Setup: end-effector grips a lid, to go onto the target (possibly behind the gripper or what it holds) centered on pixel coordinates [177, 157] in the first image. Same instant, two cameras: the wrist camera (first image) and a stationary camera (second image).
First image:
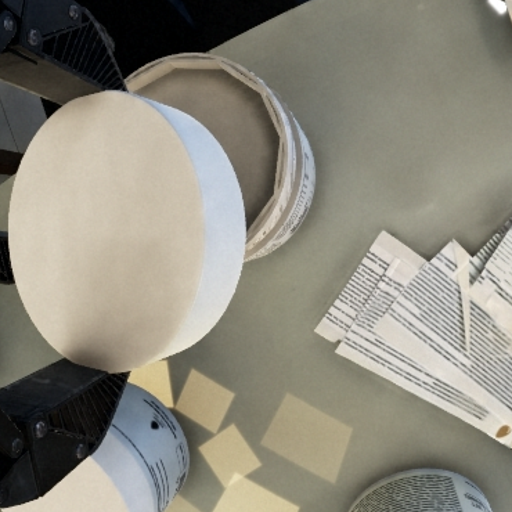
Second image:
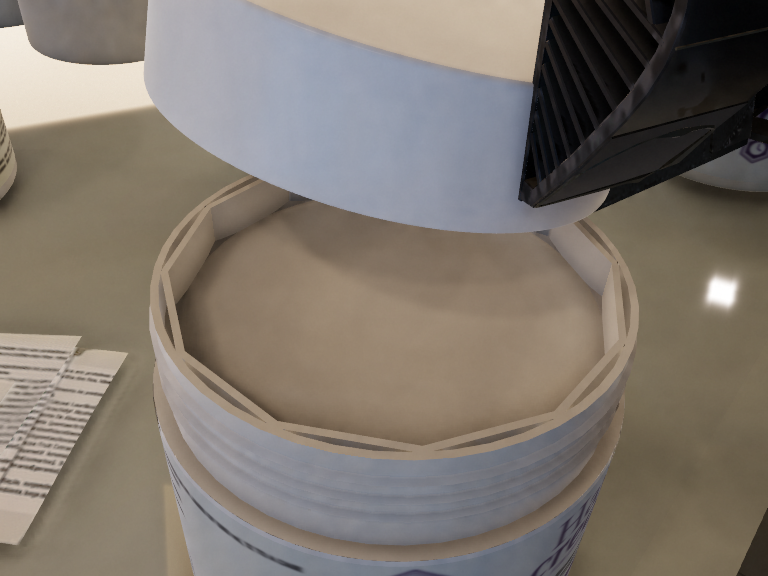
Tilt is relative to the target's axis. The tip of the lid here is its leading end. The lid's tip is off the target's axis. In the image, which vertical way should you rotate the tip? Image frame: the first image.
Down
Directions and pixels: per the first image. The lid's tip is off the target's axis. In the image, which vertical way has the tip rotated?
Up
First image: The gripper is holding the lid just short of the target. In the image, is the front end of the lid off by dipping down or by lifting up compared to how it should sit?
up
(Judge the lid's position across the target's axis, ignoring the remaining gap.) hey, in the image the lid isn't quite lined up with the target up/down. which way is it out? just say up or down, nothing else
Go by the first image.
down
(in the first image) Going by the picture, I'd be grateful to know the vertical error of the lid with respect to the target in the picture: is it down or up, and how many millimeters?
Down, 32.3 mm
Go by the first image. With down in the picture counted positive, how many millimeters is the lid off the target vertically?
32.3 mm
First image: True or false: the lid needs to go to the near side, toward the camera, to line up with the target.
True
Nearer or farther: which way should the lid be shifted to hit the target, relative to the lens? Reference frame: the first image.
Nearer
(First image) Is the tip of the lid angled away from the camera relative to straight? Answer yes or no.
no
